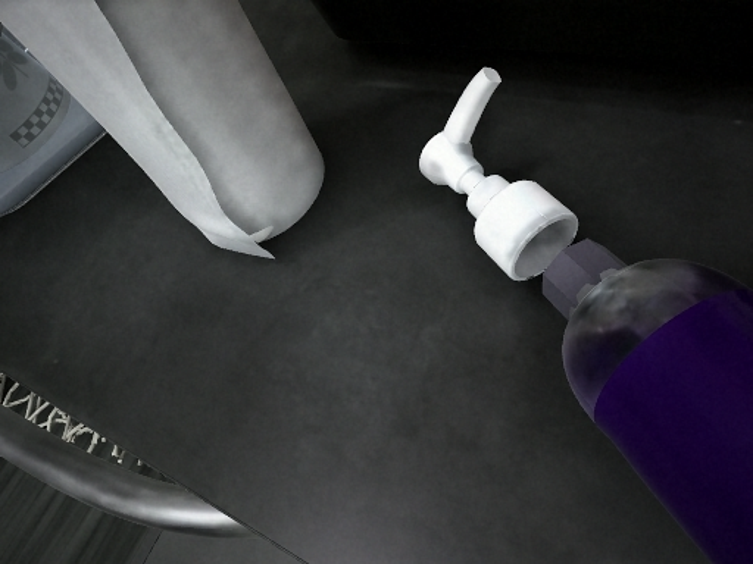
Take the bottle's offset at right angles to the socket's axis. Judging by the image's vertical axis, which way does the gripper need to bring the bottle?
Down
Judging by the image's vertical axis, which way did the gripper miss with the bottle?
Up
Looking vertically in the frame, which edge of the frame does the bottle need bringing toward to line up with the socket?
The bottom edge
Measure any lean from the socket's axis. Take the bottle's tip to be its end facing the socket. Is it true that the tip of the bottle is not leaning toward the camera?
Yes
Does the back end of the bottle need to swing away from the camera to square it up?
Yes
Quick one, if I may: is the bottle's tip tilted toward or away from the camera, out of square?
Away
